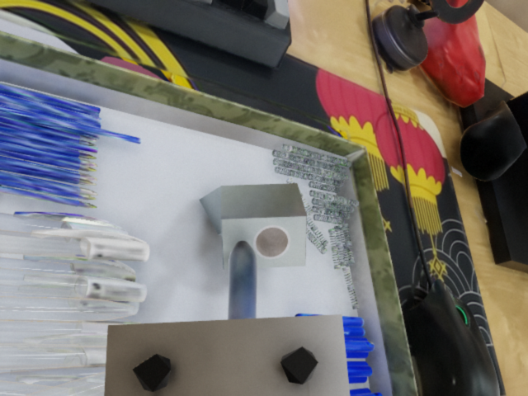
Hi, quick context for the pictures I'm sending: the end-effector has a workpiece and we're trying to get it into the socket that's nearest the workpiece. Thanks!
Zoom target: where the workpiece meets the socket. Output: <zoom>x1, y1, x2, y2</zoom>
<zoom>180, 150, 350, 320</zoom>
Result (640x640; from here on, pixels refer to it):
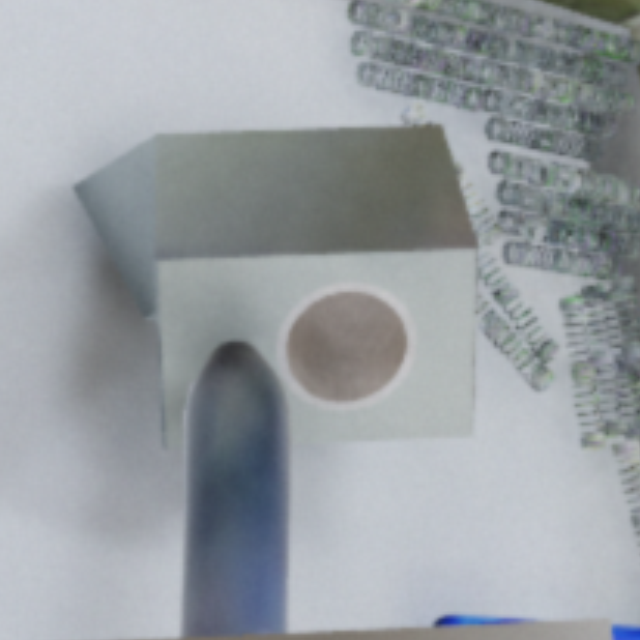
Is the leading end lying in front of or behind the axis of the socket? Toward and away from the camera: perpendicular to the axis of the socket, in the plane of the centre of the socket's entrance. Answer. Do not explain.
In front
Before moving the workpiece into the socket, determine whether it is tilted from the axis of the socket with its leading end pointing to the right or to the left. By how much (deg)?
2° right
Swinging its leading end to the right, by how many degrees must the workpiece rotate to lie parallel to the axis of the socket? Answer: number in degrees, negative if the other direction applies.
-2
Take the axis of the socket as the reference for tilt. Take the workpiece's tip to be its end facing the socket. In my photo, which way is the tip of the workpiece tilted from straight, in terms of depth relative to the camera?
Toward the camera
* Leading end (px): (235, 360)
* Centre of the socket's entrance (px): (346, 347)
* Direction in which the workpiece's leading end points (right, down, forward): [-0.04, -0.51, 0.86]
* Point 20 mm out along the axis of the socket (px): (359, 429)
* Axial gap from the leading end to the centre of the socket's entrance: 3 mm
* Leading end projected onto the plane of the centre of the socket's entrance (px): (234, 347)
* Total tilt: 6°
